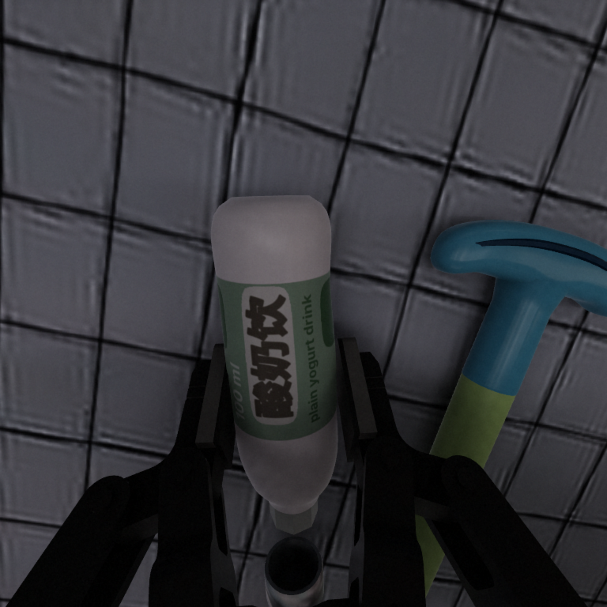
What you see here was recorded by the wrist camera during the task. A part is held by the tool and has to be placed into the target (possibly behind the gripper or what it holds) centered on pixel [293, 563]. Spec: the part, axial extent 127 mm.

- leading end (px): (294, 511)
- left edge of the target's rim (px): (268, 567)
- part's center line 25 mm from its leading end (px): (290, 464)
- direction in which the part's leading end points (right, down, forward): [0.04, 0.95, 0.32]
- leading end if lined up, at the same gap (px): (289, 520)
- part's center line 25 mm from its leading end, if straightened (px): (289, 460)
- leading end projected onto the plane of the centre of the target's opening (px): (297, 552)

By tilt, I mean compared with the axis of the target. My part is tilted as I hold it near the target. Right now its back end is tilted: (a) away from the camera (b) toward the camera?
b

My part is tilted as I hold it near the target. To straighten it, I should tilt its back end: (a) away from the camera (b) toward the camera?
a

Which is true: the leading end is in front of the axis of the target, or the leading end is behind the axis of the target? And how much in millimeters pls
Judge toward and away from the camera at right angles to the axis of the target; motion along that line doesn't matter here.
4 mm behind

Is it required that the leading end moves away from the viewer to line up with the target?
no

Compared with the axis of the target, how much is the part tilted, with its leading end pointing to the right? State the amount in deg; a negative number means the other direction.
-1

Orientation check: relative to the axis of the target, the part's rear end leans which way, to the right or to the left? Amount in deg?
1° right

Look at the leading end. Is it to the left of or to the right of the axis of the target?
right

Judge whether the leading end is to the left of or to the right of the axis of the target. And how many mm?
2 mm right
